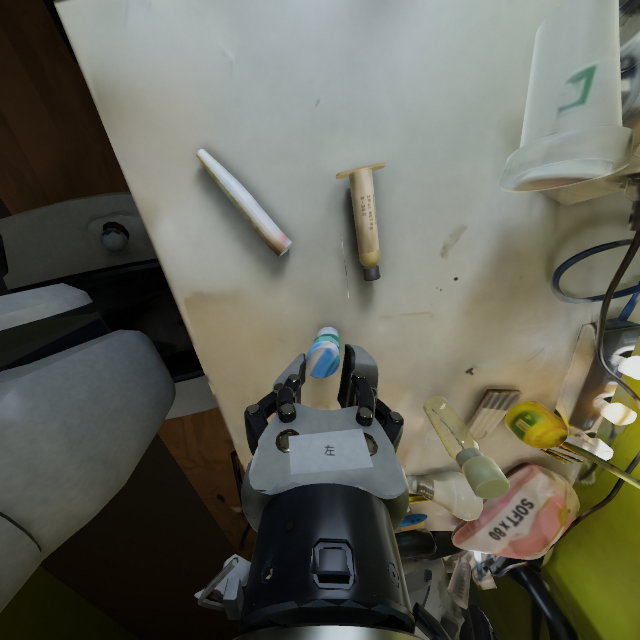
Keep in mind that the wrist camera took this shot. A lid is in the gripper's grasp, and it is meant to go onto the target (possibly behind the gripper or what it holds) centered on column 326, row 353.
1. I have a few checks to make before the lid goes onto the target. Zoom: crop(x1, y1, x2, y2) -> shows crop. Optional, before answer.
crop(270, 290, 370, 390)
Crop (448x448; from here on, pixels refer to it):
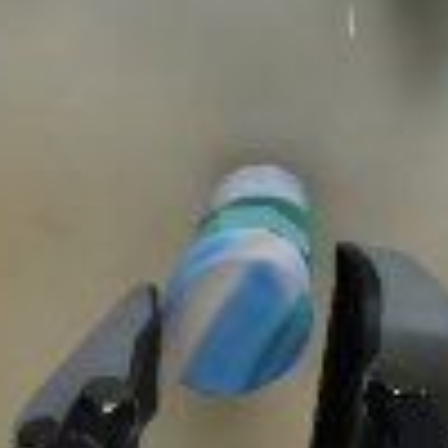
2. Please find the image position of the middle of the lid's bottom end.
(236, 294)
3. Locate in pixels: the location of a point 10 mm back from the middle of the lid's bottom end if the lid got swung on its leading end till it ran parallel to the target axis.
(236, 320)
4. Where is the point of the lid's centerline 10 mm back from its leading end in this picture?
(237, 318)
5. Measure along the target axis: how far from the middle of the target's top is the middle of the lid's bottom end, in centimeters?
0.5 cm
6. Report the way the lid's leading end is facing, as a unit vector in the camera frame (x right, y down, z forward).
[-0.01, -0.33, 0.94]
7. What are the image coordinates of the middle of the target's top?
(251, 283)
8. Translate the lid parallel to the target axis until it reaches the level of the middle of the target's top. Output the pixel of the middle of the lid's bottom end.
(236, 281)
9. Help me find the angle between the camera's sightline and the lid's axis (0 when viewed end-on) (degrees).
28.5 degrees
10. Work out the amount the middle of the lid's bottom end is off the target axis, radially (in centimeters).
0.3 cm
